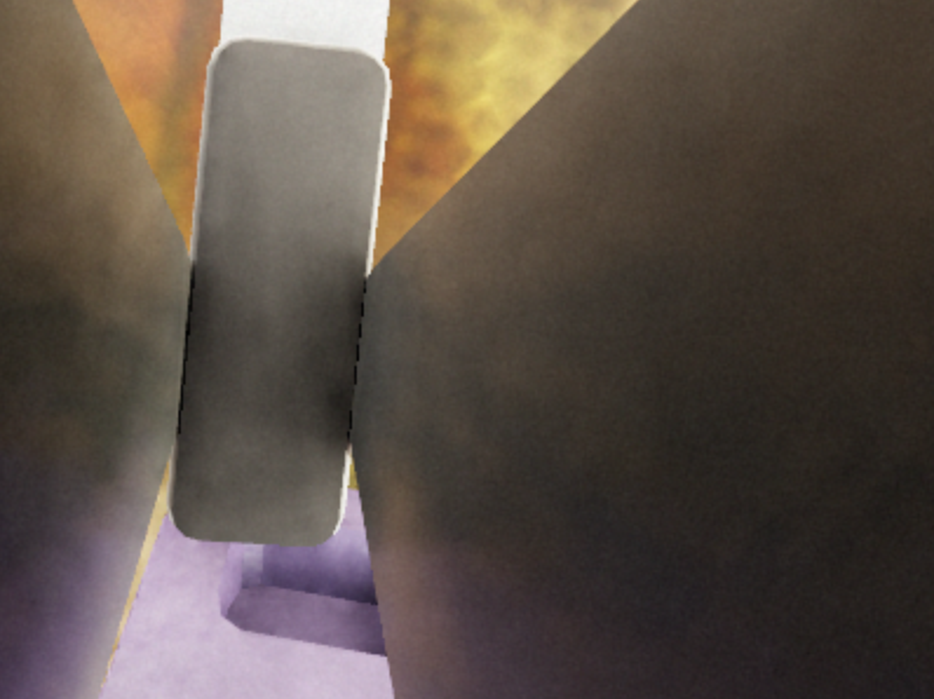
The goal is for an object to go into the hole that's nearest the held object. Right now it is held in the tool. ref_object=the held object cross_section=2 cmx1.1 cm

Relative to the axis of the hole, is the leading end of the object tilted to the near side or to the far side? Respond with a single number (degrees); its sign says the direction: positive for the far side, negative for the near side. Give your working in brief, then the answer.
If it were straight, the object would be seen about 37° from end-on
It's seen about 62° from end-on
Its back end leans 62 - 37 = 25° to the far side, so its leading end points to the near side
Final answer: -25

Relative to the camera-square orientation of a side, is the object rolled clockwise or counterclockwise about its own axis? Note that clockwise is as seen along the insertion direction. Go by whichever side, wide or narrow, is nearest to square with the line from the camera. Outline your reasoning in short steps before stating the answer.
Across its leading end, its midline runs from (174, 525) to (329, 534)
Square to the camera, that would run from (174, 523) to (329, 536)
So it's rolled about 3° counterclockwise
Final answer: counterclockwise

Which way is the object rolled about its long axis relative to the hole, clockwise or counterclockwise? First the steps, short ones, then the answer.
Across its leading end, its midline runs from (174, 525) to (329, 534)
Matched to the hole, that would run from (176, 519) to (329, 541)
So it's rolled about 10° counterclockwise
Final answer: counterclockwise

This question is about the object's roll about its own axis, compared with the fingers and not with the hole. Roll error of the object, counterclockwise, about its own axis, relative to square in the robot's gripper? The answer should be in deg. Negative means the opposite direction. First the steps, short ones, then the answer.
Across its leading end, its midline runs from (174, 525) to (329, 534)
Square in the fingers, that would run from (174, 524) to (329, 535)
So it's rolled about 1° counterclockwise
Final answer: 1

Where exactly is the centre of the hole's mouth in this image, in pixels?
(323, 580)

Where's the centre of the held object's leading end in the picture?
(252, 530)

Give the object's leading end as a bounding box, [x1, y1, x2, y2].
[172, 506, 331, 556]

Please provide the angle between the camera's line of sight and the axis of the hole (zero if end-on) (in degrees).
34 degrees

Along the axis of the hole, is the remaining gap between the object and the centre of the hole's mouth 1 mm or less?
no

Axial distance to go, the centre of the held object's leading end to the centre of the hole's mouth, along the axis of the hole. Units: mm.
8.4 mm

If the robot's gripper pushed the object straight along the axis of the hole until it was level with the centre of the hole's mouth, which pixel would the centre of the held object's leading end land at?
(249, 576)

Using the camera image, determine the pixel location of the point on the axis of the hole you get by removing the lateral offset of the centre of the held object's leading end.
(330, 535)

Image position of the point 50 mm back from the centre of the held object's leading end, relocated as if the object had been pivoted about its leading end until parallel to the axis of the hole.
(279, 140)
